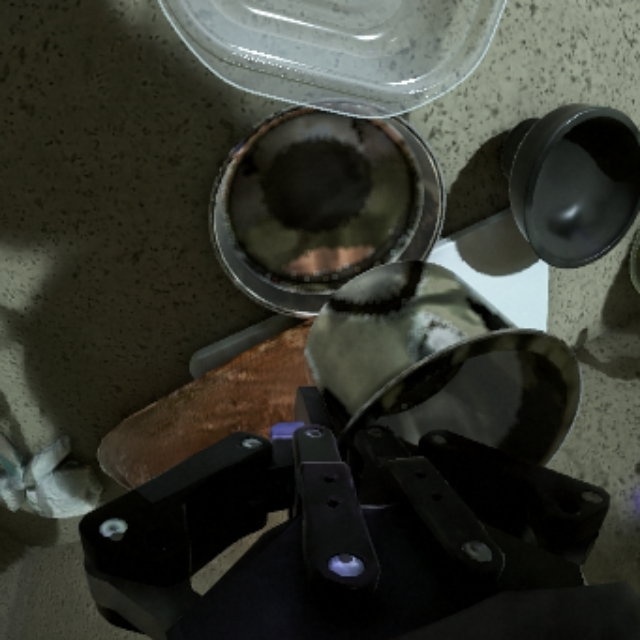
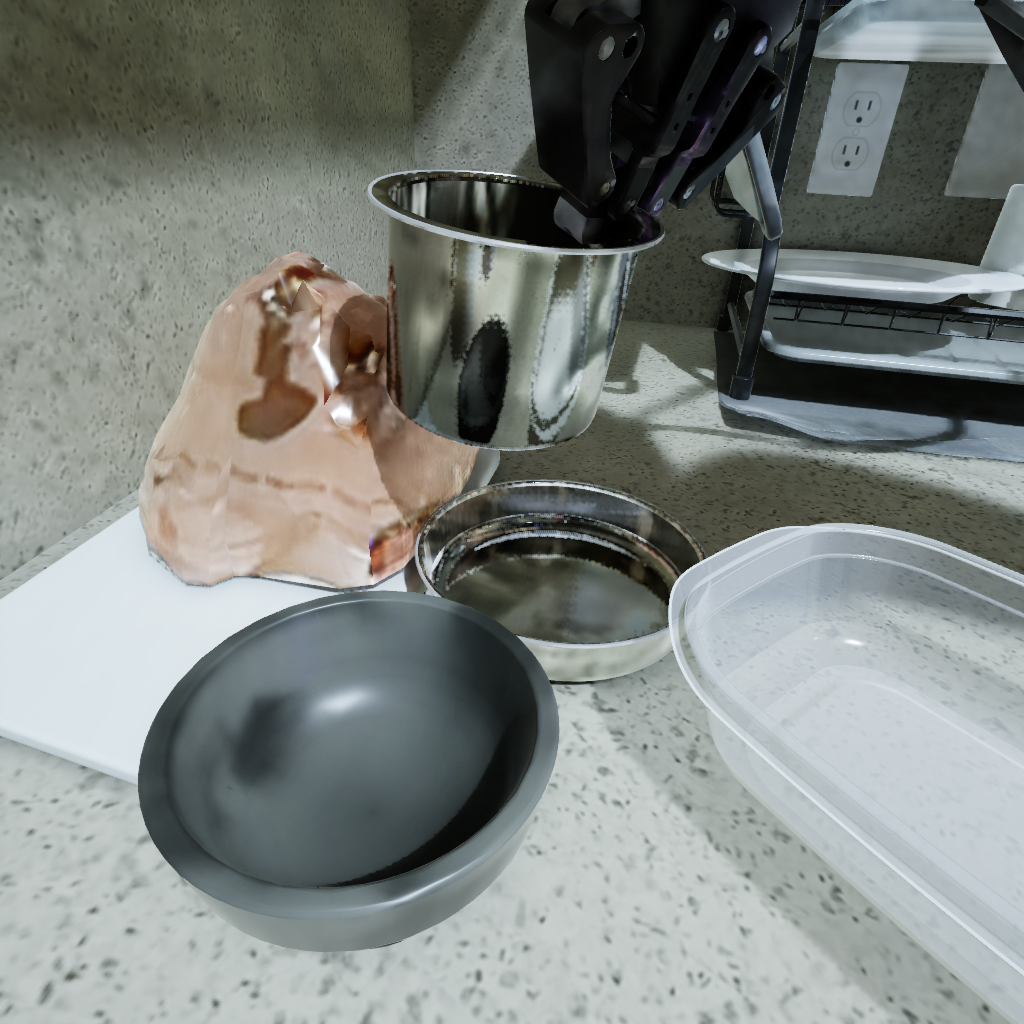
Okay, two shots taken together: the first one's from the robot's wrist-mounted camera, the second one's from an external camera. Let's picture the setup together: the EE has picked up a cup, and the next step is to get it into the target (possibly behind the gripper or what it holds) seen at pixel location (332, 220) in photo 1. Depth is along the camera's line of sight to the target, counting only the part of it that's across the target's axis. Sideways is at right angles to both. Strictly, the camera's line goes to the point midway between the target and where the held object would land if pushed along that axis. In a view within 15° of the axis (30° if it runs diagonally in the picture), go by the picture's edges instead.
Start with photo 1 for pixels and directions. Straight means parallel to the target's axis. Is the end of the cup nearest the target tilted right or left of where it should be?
left
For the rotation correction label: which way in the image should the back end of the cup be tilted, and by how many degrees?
Left, 5.2°
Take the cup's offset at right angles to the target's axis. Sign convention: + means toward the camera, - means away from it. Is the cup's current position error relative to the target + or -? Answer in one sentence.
The error is -.
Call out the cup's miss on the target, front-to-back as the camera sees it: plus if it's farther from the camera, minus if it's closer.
+34.9 mm
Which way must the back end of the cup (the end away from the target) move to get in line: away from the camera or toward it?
Away from the camera
